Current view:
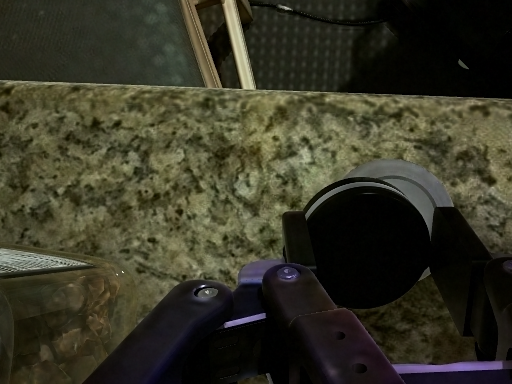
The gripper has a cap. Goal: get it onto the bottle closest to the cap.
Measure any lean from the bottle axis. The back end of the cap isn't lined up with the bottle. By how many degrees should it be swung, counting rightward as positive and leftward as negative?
-11°
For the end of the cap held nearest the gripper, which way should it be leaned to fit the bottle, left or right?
left
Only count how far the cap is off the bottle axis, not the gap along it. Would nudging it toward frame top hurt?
No
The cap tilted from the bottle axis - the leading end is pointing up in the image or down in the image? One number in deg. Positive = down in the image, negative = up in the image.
-23
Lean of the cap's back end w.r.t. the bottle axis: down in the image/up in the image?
Down
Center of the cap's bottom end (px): (356, 235)
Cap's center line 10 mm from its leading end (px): (363, 248)
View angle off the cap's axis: 26°
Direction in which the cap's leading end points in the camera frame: [-0.03, -0.32, 0.95]
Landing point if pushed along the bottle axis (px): (357, 235)
